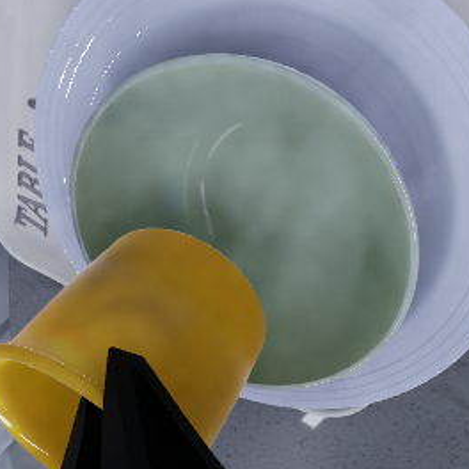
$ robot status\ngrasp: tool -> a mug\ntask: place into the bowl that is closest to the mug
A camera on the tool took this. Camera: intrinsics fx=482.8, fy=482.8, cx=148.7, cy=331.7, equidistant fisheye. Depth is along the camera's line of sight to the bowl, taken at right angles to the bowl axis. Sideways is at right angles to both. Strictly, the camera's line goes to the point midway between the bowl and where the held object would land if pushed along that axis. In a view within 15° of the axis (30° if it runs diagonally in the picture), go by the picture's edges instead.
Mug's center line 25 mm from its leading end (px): (148, 347)
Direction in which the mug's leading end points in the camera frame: [0.51, -0.65, 0.57]
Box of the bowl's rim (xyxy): [74, 62, 409, 385]
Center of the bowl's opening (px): (224, 247)
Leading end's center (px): (182, 303)
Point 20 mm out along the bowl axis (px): (201, 274)

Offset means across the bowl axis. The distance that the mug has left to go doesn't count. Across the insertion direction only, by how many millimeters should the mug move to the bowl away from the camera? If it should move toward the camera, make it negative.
-24.2 mm
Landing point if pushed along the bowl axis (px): (195, 287)
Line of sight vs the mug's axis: 50.4 degrees
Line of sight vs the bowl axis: 36.2 degrees

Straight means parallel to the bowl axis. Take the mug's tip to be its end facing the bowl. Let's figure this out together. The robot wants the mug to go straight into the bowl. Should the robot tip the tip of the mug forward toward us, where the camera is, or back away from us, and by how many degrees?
Back away from us, 5.8 degrees.

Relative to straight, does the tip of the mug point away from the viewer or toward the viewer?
toward
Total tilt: 6.0 degrees
